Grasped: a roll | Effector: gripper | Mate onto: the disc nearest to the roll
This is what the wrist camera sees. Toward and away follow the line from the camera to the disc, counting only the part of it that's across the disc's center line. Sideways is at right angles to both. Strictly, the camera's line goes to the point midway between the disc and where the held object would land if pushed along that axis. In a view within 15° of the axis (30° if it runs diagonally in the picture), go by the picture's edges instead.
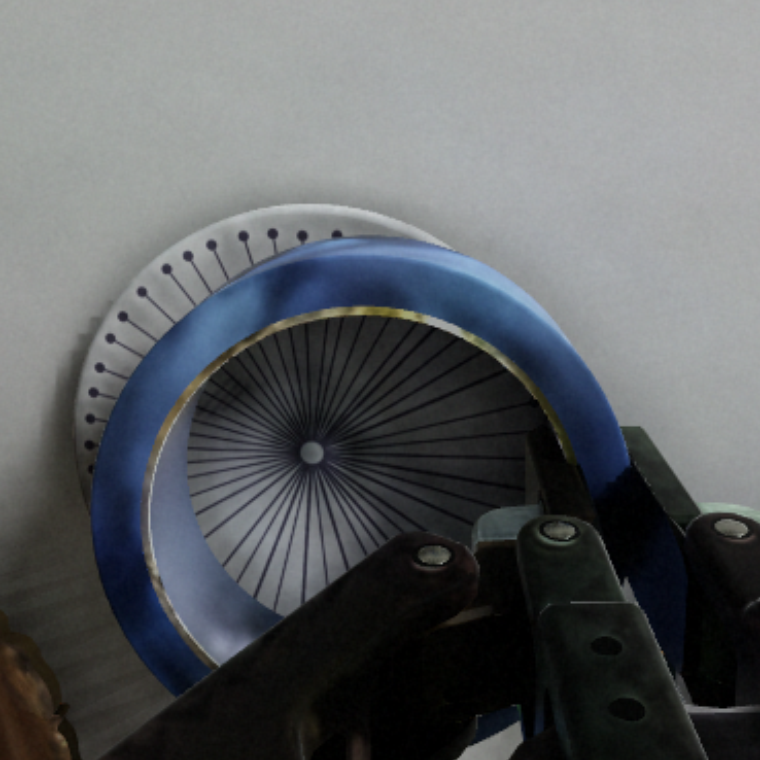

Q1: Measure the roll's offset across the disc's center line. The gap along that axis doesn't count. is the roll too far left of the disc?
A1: no

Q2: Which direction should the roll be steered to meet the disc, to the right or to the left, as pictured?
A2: It should be steered to the left.

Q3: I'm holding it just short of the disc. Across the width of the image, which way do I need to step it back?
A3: To the left.

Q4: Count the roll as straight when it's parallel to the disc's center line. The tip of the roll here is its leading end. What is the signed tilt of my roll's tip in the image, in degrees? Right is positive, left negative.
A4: -4°

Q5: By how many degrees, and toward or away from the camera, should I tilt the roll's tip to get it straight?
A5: 2 degrees, toward the camera.

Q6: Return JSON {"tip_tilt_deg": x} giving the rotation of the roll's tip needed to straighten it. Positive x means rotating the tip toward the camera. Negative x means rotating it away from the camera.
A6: {"tip_tilt_deg": 2}

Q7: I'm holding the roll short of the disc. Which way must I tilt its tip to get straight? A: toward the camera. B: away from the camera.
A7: A
